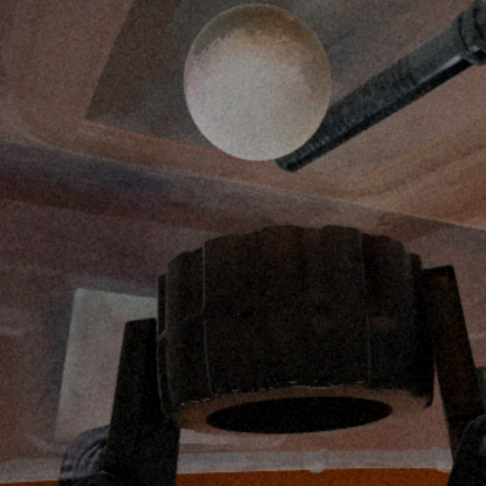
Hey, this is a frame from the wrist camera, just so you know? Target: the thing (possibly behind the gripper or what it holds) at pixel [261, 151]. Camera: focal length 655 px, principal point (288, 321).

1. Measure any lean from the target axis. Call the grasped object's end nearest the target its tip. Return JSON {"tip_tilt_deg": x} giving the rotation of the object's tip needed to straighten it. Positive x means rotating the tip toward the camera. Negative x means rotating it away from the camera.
{"tip_tilt_deg": 6}
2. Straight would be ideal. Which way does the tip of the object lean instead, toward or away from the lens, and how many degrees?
Away from the lens, 6°
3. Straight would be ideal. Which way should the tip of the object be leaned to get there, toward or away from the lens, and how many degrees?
Toward the lens, 6°
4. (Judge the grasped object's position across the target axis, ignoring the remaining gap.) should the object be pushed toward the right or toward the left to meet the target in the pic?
toward the left
